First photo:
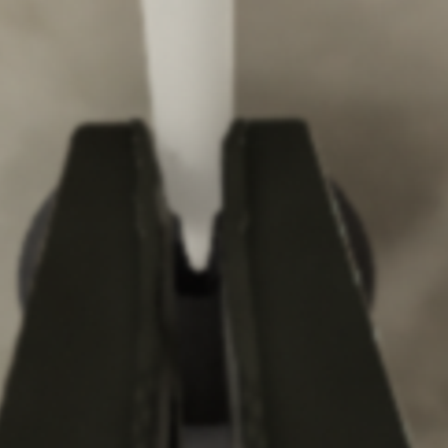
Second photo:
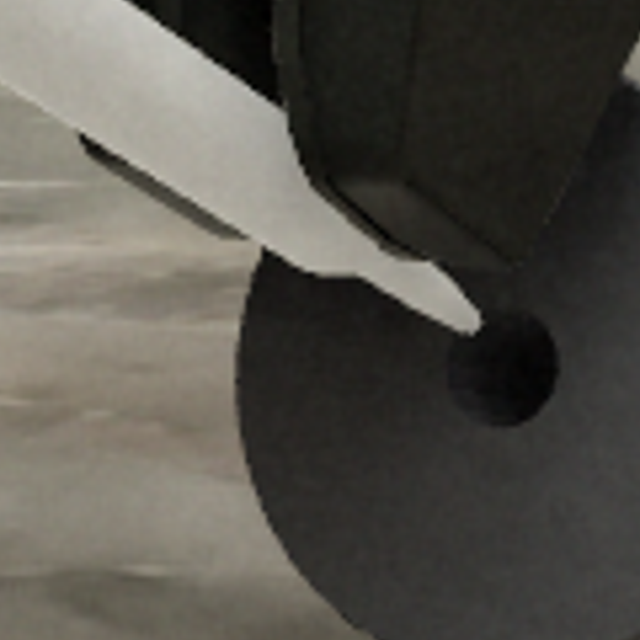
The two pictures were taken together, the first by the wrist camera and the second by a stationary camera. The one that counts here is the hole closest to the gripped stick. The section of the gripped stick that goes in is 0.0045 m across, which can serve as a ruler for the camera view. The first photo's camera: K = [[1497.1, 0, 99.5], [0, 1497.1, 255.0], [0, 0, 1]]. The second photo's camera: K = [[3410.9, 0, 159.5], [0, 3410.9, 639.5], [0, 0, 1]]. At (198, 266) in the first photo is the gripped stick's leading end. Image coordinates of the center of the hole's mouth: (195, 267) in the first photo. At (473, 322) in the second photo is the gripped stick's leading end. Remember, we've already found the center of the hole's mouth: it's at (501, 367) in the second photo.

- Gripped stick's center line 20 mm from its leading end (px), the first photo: (193, 141)
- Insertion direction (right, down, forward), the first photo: [0.06, 0.53, 0.84]
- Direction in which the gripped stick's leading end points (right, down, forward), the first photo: [0.08, 0.38, 0.92]
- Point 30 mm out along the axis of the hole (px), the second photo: (156, 298)
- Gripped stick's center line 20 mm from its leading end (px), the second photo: (268, 187)
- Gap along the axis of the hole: 2.8 mm
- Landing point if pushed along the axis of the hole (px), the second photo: (500, 328)
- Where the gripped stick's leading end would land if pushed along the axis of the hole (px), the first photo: (199, 286)
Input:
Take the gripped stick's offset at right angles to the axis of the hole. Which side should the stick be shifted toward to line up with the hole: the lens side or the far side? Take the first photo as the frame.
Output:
the far side
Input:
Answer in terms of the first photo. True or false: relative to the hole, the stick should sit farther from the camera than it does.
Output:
True
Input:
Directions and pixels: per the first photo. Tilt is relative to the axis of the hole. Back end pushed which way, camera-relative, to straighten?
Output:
Away from the camera.
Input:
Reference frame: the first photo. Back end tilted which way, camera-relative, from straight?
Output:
Toward the camera.
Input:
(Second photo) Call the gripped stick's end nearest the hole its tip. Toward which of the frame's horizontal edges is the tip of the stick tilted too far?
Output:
Toward the bottom edge
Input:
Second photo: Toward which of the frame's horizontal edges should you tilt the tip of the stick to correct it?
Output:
Toward the top edge
